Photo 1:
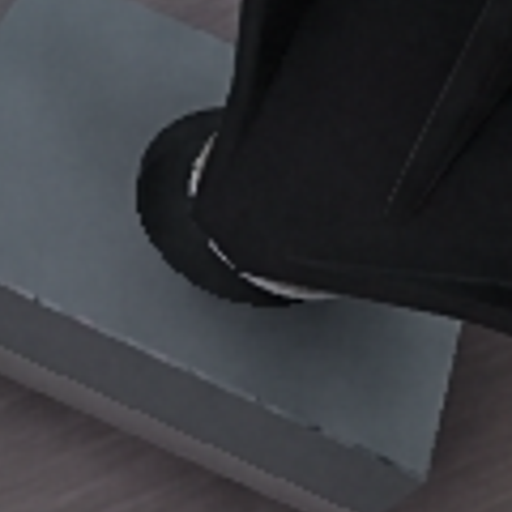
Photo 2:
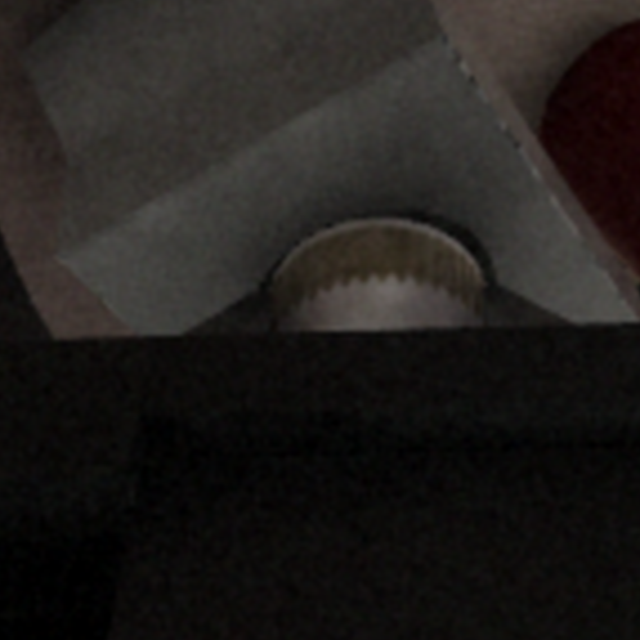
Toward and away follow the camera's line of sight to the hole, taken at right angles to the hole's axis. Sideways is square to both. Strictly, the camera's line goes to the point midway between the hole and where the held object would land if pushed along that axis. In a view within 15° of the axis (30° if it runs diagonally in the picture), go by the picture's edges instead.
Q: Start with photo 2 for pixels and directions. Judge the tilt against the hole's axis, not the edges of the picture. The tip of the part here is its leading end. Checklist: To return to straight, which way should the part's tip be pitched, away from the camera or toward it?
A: The tip should be pitched 2° toward the camera.

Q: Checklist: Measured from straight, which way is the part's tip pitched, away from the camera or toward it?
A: The tip is pitched 2° away from the camera.

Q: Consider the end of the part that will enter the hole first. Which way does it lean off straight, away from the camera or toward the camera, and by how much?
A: Away from the camera, 2°

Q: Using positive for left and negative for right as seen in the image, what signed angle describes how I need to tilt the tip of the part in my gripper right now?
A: 8°

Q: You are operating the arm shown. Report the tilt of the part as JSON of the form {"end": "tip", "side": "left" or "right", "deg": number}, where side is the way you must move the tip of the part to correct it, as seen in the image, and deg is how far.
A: {"end": "tip", "side": "left", "deg": 8}

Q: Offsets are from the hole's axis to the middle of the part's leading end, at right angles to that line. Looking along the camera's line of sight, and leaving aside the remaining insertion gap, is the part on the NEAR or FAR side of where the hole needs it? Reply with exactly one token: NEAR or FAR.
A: NEAR
